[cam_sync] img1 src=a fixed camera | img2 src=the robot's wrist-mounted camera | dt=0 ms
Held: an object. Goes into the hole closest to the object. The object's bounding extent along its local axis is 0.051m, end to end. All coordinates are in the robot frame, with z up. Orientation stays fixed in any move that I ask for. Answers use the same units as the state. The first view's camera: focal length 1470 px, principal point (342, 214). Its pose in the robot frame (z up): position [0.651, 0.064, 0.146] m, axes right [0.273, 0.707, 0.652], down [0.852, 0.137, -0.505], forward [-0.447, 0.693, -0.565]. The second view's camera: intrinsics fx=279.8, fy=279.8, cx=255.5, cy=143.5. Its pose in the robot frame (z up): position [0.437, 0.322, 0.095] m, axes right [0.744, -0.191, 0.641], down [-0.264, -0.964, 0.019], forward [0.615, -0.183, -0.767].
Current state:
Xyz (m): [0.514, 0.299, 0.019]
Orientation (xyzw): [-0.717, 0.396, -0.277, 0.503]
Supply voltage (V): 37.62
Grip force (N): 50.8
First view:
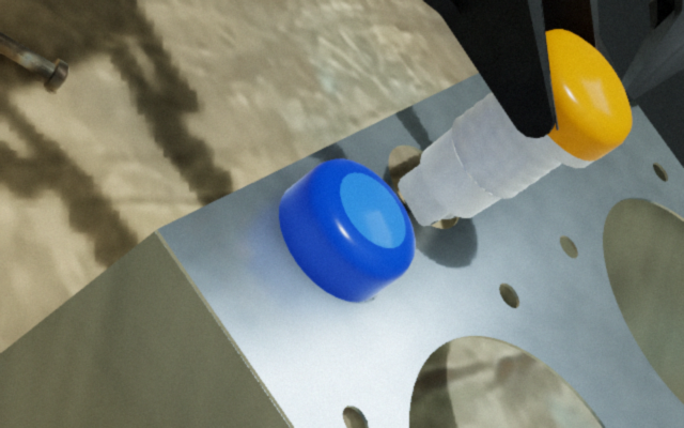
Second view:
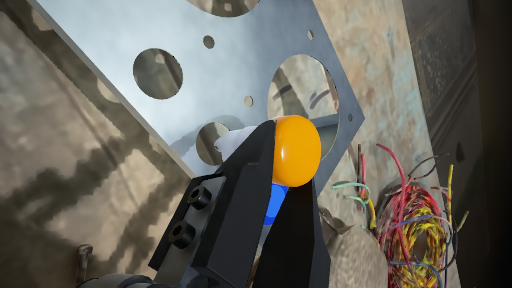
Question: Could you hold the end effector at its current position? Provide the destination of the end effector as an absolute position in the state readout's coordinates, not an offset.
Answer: [0.514, 0.299, 0.019]
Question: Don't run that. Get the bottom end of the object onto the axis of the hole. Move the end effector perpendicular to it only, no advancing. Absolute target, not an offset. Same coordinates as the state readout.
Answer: [0.509, 0.303, 0.019]
